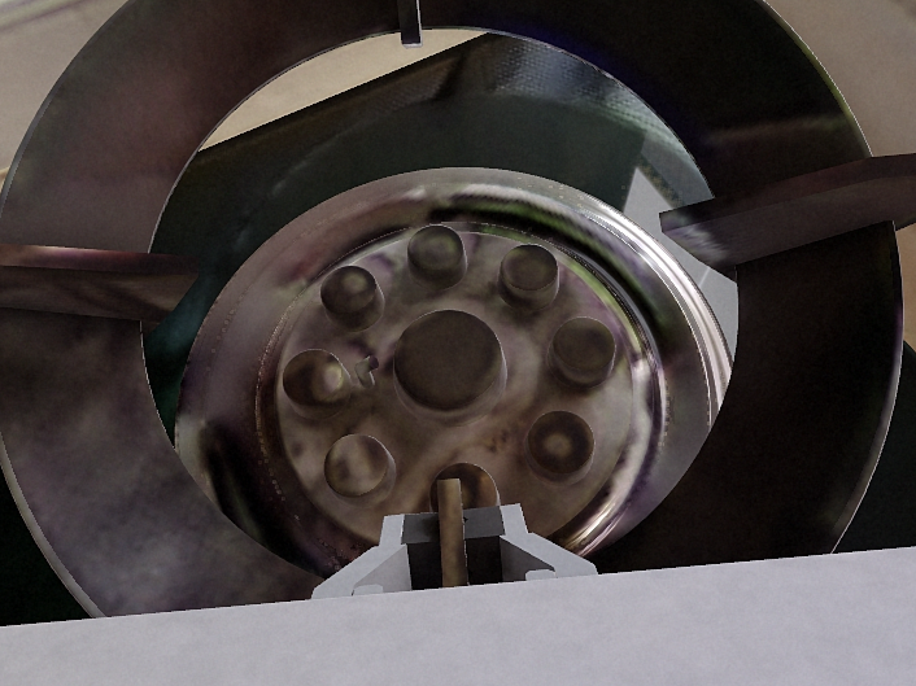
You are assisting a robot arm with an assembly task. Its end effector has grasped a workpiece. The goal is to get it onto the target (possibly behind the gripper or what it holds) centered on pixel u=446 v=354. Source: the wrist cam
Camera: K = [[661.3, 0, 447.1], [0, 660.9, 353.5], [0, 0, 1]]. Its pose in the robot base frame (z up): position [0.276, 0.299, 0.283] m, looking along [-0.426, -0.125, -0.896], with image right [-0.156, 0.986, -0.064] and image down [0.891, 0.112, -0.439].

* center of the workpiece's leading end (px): (438, 307)
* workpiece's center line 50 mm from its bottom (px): (429, 251)
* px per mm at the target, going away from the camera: 2.4
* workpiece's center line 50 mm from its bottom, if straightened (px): (424, 211)
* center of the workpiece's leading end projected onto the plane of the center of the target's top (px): (445, 354)

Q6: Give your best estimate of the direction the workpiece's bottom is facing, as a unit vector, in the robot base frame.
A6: [-0.23, -0.06, -0.97]

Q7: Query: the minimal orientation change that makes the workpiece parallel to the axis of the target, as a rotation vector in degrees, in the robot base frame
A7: [4, -13, 0]

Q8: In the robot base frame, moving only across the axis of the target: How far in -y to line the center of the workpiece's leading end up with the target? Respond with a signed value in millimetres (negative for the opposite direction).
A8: -0.3

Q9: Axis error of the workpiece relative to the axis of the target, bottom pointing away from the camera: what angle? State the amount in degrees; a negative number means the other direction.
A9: +13.6

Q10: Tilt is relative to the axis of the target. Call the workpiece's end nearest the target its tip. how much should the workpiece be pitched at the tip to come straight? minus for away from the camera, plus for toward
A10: +13.6°
